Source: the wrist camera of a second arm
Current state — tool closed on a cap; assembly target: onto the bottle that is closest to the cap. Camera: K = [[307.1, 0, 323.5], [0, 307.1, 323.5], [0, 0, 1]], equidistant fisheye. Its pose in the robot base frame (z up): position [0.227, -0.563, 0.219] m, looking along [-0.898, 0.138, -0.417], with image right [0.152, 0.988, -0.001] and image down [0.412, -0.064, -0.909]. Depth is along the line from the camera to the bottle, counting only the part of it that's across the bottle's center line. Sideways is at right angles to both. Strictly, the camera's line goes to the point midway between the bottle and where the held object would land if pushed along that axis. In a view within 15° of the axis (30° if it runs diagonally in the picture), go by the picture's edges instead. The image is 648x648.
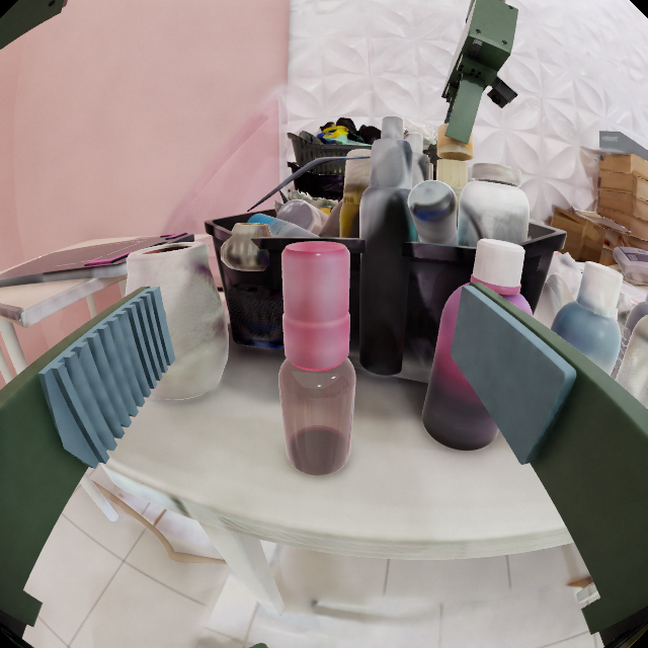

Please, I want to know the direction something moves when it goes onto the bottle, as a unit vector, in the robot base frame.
[0.00, 0.00, -1.00]
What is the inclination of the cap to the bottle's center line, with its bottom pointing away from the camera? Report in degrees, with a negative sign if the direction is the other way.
-7
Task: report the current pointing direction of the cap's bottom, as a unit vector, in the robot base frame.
[0.12, -0.05, -0.99]
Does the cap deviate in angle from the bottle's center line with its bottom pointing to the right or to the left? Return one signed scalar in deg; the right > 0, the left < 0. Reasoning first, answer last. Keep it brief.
Bottom at (455, 156)
10 mm back along its center line: (455, 147)
If it were straight, that would be at (455, 147)
The difference has a component of 0.2 px to the left
At about 0.94 px/mm, that's 0.2 / 0.94 = 0.2 mm
Its back end leans asin(0.2 / 10) = 1° that way, so its bottom points to the right
So: 1
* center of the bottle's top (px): (452, 161)
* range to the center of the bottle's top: 35.1 cm
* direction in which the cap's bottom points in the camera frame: [-0.03, 0.95, 0.30]
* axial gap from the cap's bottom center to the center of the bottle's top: 5.4 mm
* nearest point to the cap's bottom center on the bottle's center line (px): (452, 156)
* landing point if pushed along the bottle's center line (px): (455, 161)
